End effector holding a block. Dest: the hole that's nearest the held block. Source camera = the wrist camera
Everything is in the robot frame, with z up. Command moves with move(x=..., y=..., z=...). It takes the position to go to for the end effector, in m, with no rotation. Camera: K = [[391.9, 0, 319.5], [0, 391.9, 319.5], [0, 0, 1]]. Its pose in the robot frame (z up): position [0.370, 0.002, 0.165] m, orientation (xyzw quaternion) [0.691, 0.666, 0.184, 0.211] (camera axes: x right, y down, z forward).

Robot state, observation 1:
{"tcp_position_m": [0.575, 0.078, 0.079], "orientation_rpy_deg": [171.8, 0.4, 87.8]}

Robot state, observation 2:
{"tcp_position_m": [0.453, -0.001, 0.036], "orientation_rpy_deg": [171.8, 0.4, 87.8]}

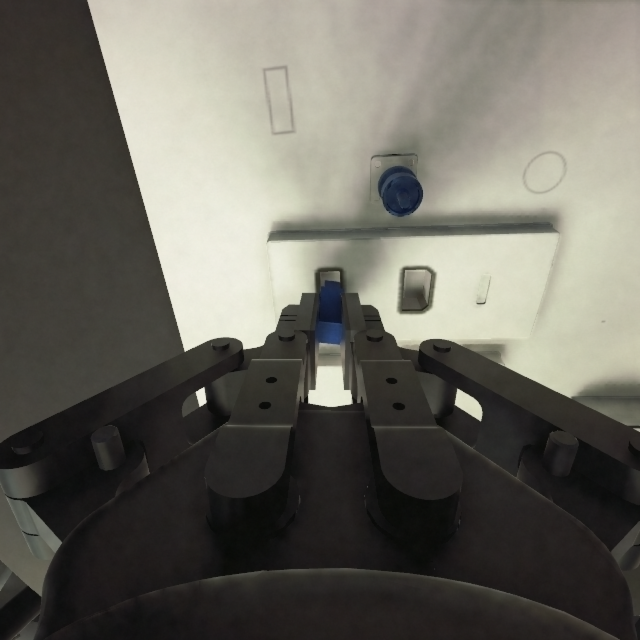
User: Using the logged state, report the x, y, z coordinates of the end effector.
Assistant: [0.453, -0.001, 0.036]

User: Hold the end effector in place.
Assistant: move(x=0.453, y=-0.001, z=0.036)

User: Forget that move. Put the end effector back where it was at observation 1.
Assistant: move(x=0.575, y=0.078, z=0.079)

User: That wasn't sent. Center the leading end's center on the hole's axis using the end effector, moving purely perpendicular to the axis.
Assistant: move(x=0.451, y=-0.001, z=0.036)
